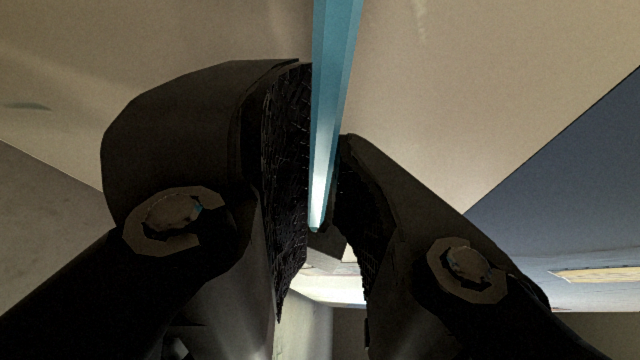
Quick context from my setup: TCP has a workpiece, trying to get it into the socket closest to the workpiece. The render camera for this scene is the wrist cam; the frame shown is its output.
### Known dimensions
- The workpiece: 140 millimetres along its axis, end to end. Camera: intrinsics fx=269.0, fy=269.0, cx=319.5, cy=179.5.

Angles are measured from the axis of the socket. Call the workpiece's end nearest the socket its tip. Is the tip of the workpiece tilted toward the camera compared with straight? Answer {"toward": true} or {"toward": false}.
{"toward": true}

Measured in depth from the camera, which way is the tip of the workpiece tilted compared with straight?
Toward the camera

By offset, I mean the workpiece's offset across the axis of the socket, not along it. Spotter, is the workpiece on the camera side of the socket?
Yes

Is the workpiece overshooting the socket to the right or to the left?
left
